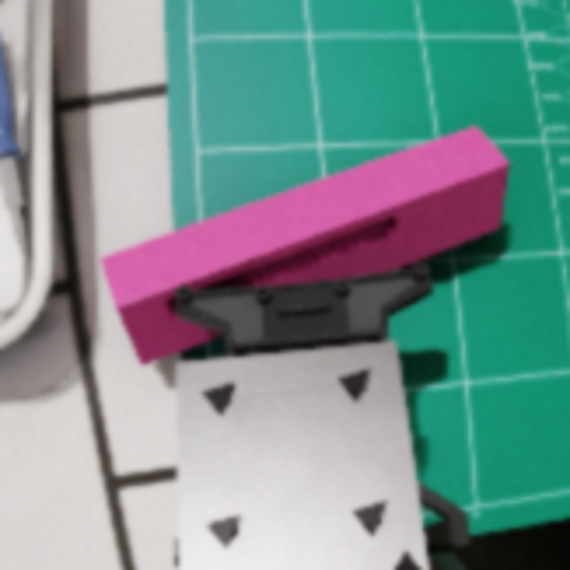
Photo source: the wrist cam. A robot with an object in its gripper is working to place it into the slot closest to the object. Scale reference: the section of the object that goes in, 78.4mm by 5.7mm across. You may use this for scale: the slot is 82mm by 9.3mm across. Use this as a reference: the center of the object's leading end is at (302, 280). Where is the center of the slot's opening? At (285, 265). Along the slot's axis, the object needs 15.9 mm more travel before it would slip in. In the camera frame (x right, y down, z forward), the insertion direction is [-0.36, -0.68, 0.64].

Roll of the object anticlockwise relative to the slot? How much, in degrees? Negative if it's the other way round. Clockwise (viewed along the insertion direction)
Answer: 0
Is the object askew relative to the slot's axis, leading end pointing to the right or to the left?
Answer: right
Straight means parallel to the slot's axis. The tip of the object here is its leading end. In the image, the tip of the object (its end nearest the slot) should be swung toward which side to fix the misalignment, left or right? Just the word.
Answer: left
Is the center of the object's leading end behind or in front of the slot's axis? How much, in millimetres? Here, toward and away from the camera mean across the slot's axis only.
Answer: 10 mm in front
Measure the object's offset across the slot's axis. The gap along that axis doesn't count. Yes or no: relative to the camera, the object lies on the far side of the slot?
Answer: No
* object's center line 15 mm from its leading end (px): (305, 318)
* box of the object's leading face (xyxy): [176, 261, 428, 297]
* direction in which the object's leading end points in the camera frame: [-0.04, -0.74, 0.67]
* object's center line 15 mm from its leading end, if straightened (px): (321, 315)
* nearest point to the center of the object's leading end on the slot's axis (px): (304, 300)
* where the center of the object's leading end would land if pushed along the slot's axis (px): (283, 245)
